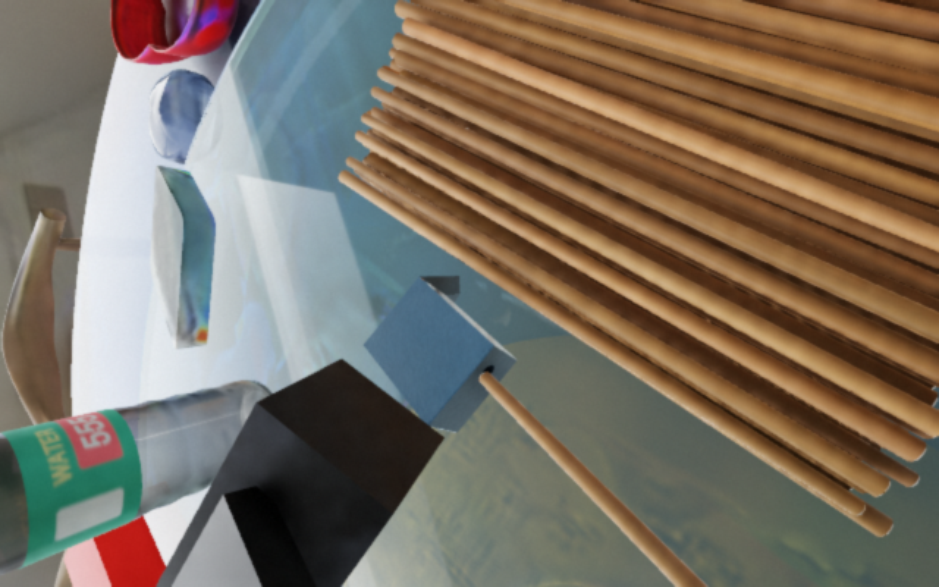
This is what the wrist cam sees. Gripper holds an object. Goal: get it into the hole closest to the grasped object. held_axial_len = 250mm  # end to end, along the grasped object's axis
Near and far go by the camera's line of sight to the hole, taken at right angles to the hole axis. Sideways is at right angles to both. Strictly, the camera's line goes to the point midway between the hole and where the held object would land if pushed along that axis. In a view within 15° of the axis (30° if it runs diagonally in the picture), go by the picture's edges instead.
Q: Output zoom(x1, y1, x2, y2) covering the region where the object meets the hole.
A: zoom(400, 310, 550, 460)
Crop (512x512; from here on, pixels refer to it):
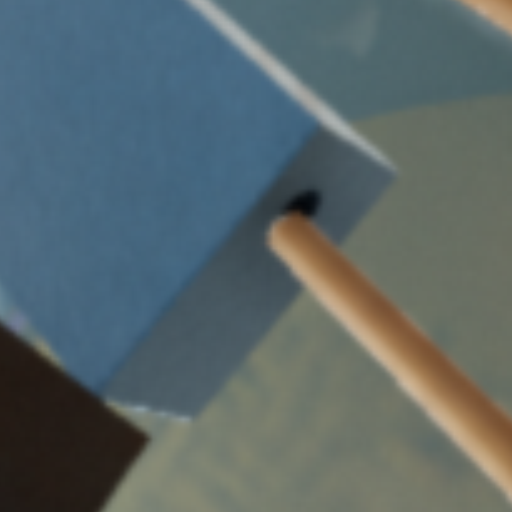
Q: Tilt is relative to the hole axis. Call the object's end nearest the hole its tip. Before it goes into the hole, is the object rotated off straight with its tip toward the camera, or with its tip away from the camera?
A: It's rotated with its tip toward the camera.
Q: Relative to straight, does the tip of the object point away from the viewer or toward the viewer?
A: toward
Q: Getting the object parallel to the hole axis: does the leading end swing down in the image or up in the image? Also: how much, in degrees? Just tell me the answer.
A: 0°
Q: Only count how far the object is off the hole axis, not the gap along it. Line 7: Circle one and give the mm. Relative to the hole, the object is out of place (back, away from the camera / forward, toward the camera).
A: Forward, toward the camera, 4.3 mm
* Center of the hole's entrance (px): [299, 211]
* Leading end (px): [281, 225]
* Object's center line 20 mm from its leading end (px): [402, 348]
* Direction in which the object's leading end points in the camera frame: [-0.64, -0.57, 0.51]
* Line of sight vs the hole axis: 62°
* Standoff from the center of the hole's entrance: 1.9 mm
